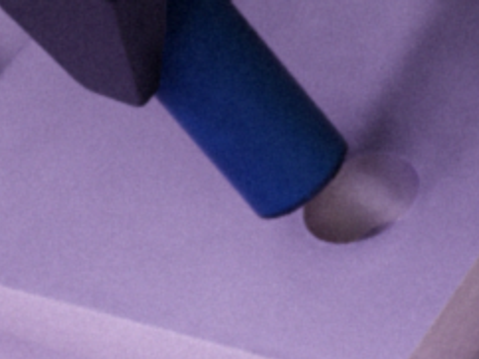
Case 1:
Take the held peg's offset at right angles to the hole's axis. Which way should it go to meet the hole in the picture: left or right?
Right
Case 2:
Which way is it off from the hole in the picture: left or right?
Left
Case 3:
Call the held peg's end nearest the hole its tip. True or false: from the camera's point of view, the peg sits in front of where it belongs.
True
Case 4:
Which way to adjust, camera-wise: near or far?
Far.
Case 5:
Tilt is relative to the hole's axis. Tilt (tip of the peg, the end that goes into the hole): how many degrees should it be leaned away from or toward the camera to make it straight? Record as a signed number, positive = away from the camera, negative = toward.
16°
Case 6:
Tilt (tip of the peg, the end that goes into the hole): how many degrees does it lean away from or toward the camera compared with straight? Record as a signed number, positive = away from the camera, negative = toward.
-16°
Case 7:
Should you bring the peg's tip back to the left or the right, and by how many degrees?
The left, 12°
